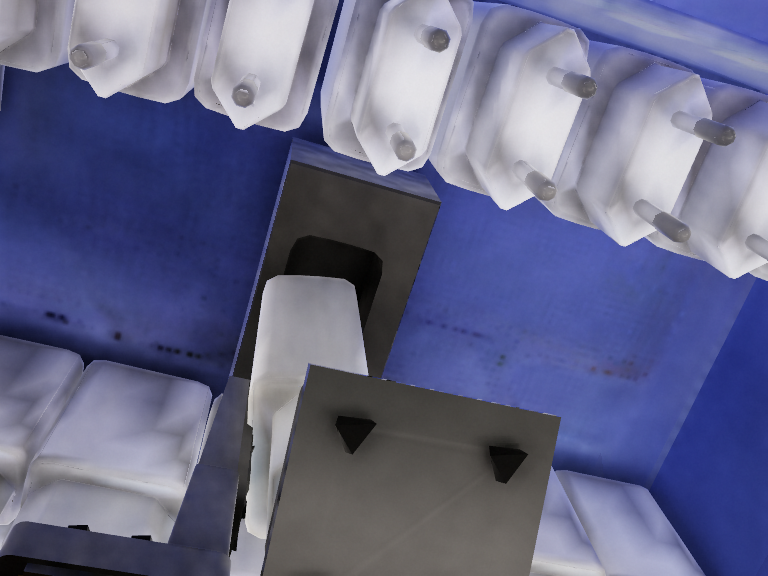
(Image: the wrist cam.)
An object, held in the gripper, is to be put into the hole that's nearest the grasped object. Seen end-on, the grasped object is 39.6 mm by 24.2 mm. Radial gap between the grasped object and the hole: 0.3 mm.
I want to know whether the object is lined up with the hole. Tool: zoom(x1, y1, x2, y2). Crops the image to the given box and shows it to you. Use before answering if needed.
zoom(110, 190, 460, 540)
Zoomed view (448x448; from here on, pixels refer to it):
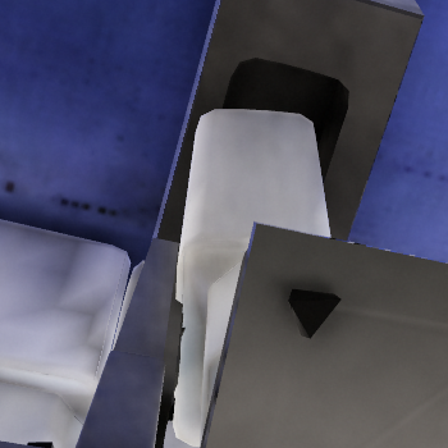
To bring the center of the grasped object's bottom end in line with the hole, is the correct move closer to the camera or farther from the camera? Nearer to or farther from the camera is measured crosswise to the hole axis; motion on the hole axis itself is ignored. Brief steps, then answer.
Leading end at [252, 196], hole at [270, 155]
Gap along the axis ≈ 2.8 mm
Pushed straight in, it lands at [252, 190]
Its miss has a component of 34.3 px farther from the camera
Scale that way ≈ 4.36 px/mm
Offset = 34.3 / 4.36 = 7.9 mm
So: Closer
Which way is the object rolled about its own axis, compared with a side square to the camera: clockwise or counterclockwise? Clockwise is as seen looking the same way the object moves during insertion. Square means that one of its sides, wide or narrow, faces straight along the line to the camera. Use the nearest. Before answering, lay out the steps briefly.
Across its leading end, its midline runs from [193, 193] to [309, 199]
Square to the camera, that would run from [193, 196] to [310, 196]
So it's rolled about 3° clockwise
So: Clockwise
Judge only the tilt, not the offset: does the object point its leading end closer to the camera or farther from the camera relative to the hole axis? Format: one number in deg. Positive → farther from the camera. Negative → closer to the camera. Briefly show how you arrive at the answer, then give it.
If it were straight, the object would be seen about 26° from end-on
It's seen about 27° from end-on
Its back end leans 27 - 26 = 1° farther from the camera, so its leading end points closer to the camera
So: -1
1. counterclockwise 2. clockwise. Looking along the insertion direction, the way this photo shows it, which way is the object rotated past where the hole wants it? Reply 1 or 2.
1
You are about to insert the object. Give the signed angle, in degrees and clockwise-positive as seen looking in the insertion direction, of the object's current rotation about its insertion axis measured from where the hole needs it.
-12°
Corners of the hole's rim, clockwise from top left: [238, 51], [356, 83], [301, 251], [189, 226]
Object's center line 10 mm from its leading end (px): [251, 218]
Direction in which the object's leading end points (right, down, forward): [-0.09, -0.38, 0.92]
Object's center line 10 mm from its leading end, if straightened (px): [251, 218]
